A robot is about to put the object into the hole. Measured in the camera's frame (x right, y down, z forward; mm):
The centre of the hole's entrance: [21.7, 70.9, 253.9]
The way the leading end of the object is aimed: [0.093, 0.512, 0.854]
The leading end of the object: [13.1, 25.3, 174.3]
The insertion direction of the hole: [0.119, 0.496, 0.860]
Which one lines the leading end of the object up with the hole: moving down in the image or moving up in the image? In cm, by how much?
0.0 cm
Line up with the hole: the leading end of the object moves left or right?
left
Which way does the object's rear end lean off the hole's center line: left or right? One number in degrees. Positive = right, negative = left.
1
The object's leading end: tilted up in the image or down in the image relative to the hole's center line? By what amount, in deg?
1° down
